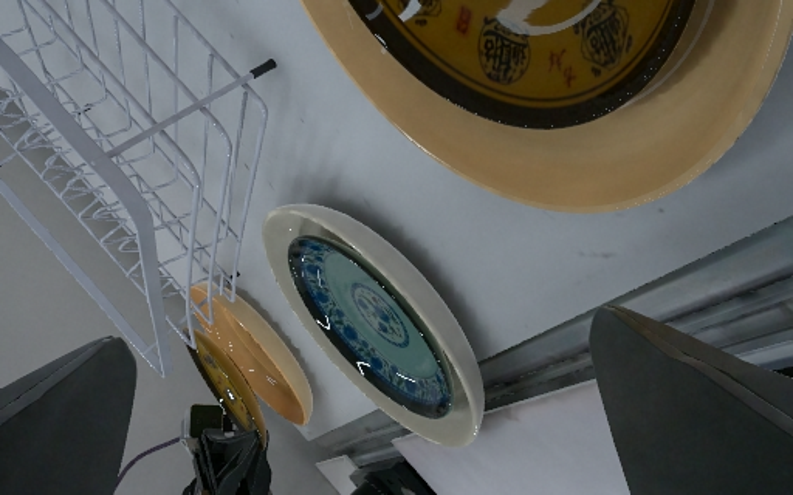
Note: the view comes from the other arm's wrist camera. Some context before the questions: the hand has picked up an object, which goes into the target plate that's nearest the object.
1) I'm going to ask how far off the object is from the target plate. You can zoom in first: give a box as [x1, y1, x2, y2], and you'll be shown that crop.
[110, 235, 370, 495]
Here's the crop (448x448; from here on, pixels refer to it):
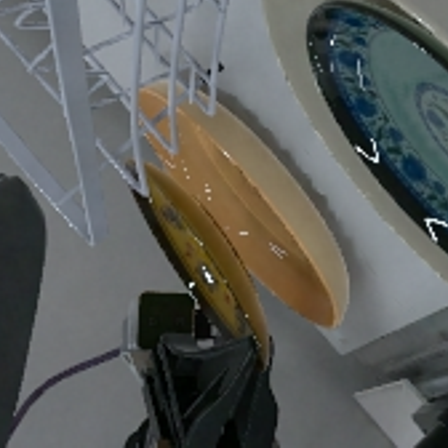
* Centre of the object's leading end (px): x=220, y=247
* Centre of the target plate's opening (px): x=232, y=211
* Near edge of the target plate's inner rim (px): x=256, y=189
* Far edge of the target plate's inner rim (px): x=212, y=228
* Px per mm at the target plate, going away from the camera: 0.3
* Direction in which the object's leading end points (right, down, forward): [0.76, -0.49, 0.42]
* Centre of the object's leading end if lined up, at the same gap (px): x=201, y=236
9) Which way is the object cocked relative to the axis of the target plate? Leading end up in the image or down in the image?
Down
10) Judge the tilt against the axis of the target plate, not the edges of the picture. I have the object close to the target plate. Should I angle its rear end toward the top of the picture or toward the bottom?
Bottom
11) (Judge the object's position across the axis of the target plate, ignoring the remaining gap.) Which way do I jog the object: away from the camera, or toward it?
away
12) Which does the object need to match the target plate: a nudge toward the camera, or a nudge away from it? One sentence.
It needs a nudge away from the camera.
